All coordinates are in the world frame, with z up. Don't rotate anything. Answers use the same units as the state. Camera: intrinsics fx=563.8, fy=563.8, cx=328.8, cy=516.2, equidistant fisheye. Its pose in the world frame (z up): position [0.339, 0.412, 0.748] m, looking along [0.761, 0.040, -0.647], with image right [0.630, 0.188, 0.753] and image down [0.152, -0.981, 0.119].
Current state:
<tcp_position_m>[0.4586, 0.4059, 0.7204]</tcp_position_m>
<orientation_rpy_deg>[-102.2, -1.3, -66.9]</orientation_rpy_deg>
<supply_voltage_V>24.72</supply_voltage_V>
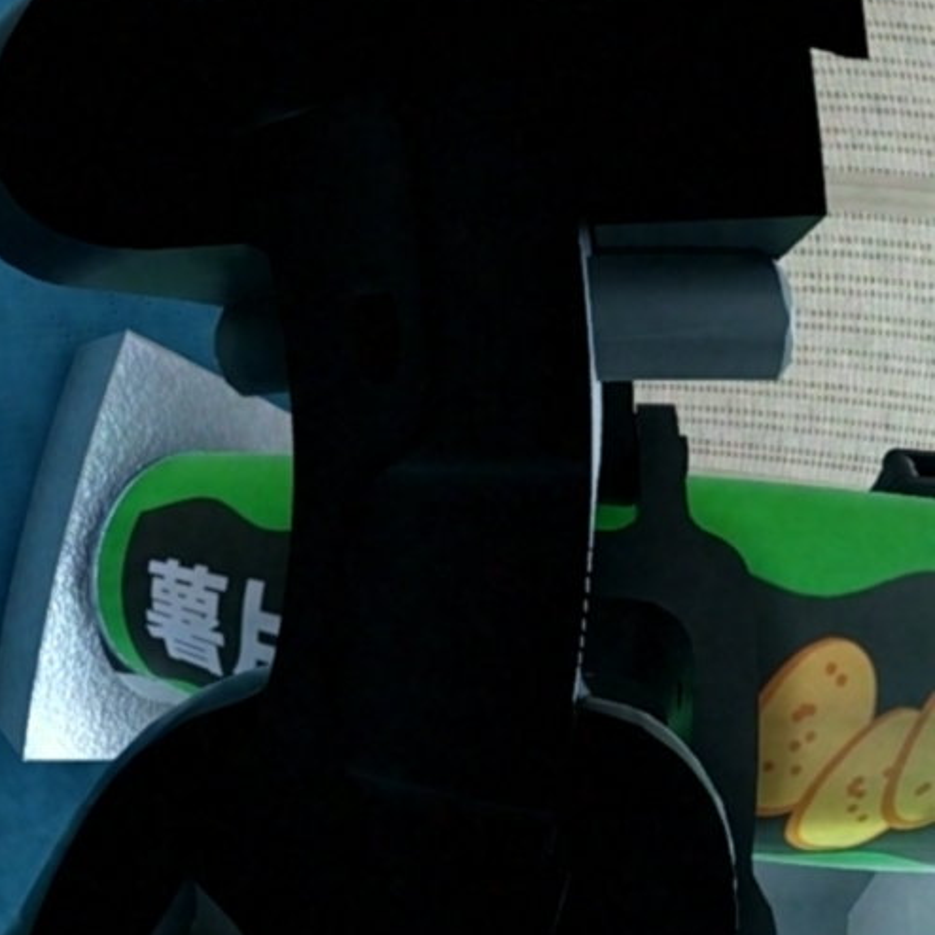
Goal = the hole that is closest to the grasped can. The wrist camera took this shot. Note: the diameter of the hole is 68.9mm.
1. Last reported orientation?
[-102.2, -1.3, -66.9]

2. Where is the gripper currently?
[0.4586, 0.4059, 0.7204]

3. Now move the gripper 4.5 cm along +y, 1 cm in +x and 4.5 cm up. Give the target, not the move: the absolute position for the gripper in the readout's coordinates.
[0.4686, 0.4509, 0.7654]
